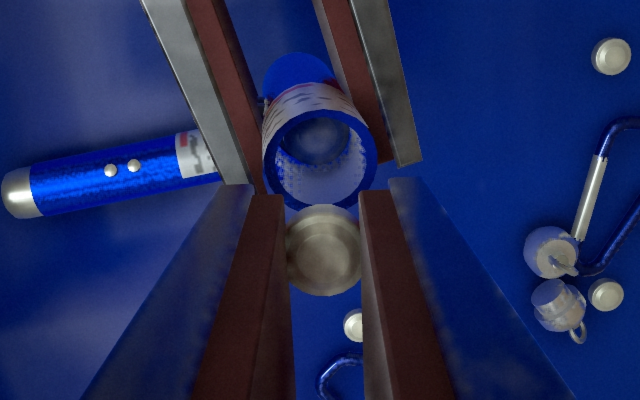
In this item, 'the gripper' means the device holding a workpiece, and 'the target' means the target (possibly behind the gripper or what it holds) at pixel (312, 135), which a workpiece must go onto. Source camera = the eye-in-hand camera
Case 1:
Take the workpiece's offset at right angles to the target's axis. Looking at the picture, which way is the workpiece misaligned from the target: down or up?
Down
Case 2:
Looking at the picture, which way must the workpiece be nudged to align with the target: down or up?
Up
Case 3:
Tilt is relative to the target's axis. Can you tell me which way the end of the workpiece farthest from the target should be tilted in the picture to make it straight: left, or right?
Right
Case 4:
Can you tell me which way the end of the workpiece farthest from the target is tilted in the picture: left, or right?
Left
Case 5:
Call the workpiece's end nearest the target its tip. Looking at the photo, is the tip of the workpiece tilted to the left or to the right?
To the right.
